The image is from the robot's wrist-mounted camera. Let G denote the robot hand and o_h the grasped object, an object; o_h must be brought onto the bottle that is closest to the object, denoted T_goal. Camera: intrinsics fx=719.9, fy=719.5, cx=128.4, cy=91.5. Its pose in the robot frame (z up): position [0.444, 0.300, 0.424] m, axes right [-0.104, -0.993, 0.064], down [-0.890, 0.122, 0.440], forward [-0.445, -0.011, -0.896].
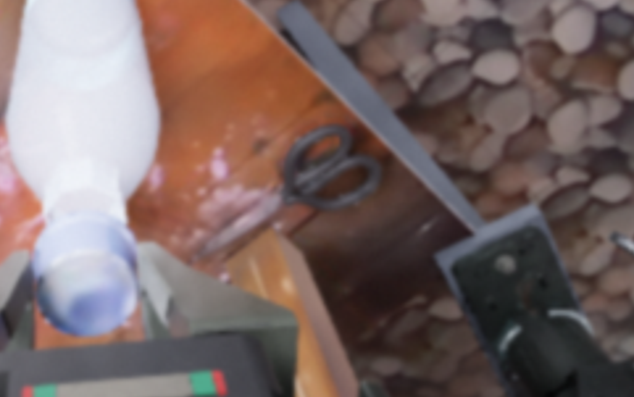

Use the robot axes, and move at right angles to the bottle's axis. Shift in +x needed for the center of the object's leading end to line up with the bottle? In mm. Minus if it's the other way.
5.7
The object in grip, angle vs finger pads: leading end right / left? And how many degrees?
0°
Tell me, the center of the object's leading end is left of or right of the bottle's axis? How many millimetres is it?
right, 0.2 mm
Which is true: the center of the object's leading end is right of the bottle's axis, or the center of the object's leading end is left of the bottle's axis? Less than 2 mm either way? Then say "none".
none
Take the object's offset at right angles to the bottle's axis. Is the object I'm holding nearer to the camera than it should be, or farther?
It's farther than it should be.
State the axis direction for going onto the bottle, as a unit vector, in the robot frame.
[0.00, 0.00, -1.00]
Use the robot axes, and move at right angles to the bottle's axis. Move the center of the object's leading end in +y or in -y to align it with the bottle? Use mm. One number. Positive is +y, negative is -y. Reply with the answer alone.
-0.5
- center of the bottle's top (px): [84, 218]
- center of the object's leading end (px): [86, 257]
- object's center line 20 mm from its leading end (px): [88, 295]
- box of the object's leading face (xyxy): [32, 210, 138, 301]
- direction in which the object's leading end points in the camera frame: [-0.08, -0.34, 0.94]
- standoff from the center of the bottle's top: 12.4 mm
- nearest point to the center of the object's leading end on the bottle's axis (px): [85, 242]
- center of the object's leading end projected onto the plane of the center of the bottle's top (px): [85, 232]
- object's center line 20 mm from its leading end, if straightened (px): [86, 301]
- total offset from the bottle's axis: 5.7 mm
